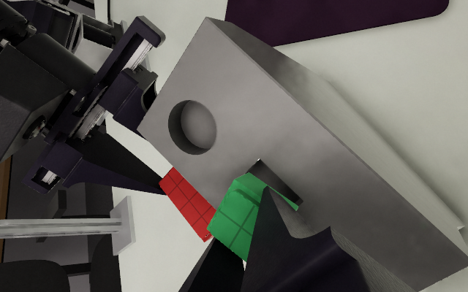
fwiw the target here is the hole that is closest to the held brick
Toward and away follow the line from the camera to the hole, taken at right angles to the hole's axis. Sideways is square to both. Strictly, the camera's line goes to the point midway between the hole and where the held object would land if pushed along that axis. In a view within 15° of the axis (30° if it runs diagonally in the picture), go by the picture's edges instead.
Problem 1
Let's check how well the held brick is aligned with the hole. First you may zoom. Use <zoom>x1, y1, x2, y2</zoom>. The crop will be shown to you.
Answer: <zoom>190, 110, 350, 270</zoom>
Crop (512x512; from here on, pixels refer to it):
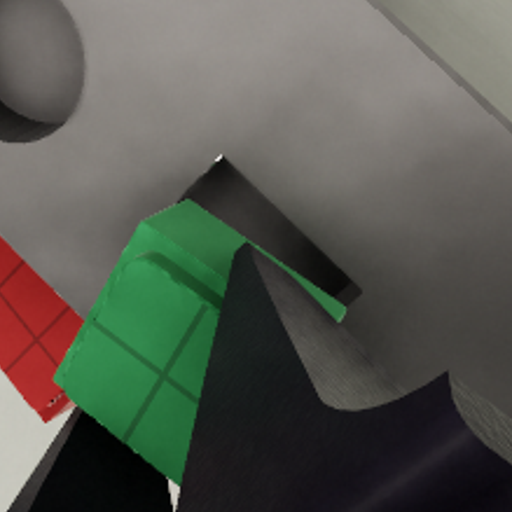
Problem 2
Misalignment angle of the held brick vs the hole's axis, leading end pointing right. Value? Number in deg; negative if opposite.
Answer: +6
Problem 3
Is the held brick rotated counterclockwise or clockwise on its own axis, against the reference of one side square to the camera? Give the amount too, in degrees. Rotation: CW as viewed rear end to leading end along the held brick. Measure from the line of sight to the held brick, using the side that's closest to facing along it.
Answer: counterclockwise, 15°
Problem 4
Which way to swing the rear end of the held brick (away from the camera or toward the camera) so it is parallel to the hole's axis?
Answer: away
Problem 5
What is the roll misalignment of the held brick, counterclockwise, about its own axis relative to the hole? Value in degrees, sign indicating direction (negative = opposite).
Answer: +14
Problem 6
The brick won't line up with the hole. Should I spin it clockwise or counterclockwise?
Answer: Spin it 14° clockwise.
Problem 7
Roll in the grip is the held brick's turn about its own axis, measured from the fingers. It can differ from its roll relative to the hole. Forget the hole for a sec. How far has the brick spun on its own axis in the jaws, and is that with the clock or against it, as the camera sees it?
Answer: 16 degrees against the clock
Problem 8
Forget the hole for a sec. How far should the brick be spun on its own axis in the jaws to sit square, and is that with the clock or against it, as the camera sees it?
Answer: 16 degrees with the clock
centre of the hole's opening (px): (230, 280)
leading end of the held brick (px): (218, 326)
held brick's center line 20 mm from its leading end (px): (174, 366)
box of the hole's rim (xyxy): [111, 153, 364, 397]
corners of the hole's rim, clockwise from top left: (221, 153), (364, 291), (239, 397), (111, 269)
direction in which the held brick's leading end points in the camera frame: [0.41, -0.09, 0.91]
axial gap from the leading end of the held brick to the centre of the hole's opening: 14.2 mm
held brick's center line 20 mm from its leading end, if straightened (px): (175, 388)
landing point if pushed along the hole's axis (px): (244, 290)
